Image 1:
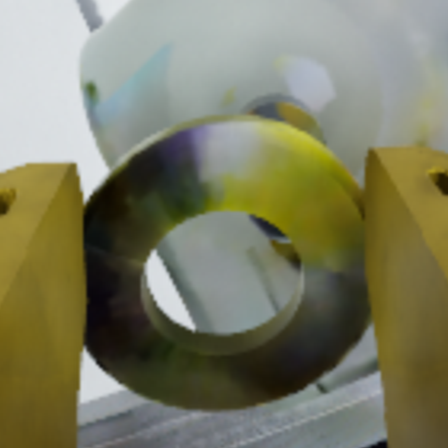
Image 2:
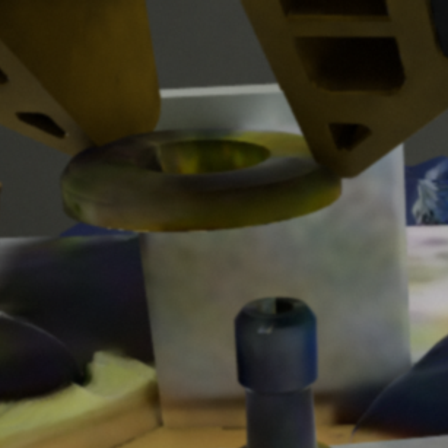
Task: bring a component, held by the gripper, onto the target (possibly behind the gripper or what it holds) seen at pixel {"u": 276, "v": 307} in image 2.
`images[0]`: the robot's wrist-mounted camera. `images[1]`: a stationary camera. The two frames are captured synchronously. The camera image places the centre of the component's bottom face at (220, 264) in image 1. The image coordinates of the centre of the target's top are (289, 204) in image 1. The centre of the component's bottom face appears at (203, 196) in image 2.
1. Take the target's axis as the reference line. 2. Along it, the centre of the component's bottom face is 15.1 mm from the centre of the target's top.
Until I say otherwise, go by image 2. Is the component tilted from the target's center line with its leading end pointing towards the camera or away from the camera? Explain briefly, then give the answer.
Leading end at (203, 196)
10 mm back along its center line: (198, 121)
If it were straight, that would be at (199, 120)
The difference has a component of 0.3 px towards the camera
At about 1.04 px/mm, that's 0.3 / 1.04 = 0.3 mm
Its tail end leans asin(0.3 / 10) = 2° that way, so its leading end points away from the camera
So: away
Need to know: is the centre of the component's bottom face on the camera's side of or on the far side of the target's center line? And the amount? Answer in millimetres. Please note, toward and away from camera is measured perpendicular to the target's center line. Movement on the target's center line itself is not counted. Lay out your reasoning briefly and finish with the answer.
Image 2: leading end at (203, 196), target at (276, 307)
Image 1: leading end at (220, 264), target at (289, 204)
Let g be the gap along the axis, d the offset away from image 2's camera, and s the offset to the right in image 2
s ≈ -8.9 mm
In image 2 it looks 14.9 mm out along the axis: 0.95 g + 0.3 d + 0.01 s = 14.9
In image 1 it looks 5.3 mm out along the axis: 0.34 g - 0.91 d - 0.25 s = 5.3
Solving: g = 15.1 mm, d = 2.3 mm
So: far side, 2.3 mm
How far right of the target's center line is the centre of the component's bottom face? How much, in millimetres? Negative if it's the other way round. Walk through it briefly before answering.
Leading end at (203, 196), target at (276, 307)
Gap along the axis ≈ 15.1 mm
Pushed straight on, it lands at (210, 305)
Its miss has a component of 66.0 px left
Scale that way ≈ 7.38 px/mm
Offset = 66.0 / 7.38 = 8.9 mm
So: -8.9
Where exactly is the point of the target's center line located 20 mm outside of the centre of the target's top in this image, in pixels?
(270, 159)
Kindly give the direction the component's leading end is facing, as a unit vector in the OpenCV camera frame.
[0.03, 0.94, 0.34]
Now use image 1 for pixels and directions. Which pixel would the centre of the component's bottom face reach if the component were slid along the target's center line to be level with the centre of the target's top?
(220, 220)
